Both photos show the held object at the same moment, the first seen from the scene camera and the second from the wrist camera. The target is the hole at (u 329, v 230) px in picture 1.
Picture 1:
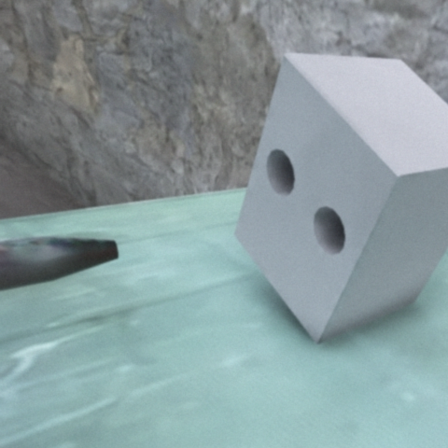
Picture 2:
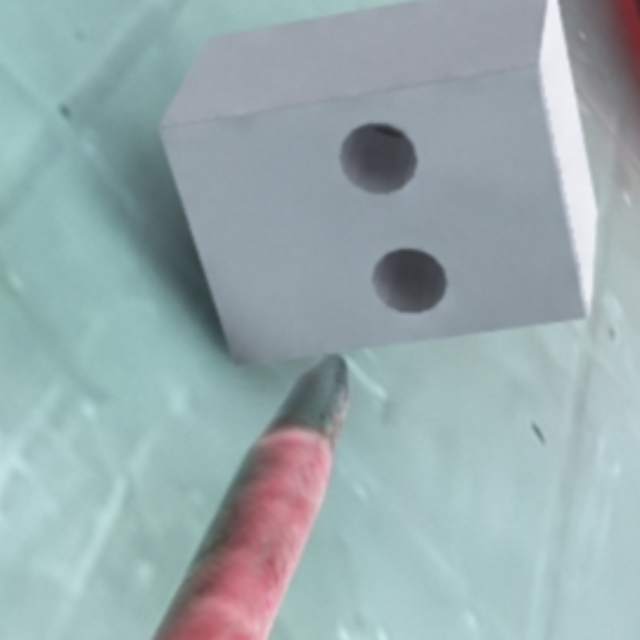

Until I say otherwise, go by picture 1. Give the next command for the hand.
Tilt the held object's tail end 5° toward the bottom of the picture and 5° nearer to the camera, pivoting on its leading end. Shift the held object 4.6 mm toward the bottom of the picture and 7.2 mm nearer to the camera. Then guide it straight in.

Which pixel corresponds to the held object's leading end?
(115, 249)

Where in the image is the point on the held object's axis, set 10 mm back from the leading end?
(29, 260)

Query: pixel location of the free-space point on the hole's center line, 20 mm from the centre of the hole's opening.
(226, 256)

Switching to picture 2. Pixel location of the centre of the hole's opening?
(409, 281)

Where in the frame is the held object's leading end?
(333, 366)

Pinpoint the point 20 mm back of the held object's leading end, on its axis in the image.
(292, 454)

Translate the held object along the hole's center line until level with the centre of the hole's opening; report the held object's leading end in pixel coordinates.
(373, 225)

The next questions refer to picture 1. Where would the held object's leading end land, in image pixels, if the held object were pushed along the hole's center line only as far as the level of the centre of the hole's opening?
(300, 211)

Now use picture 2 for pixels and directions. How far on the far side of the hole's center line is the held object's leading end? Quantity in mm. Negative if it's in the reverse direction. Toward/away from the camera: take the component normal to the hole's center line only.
-6.2

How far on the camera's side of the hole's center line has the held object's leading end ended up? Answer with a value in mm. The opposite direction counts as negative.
6.2
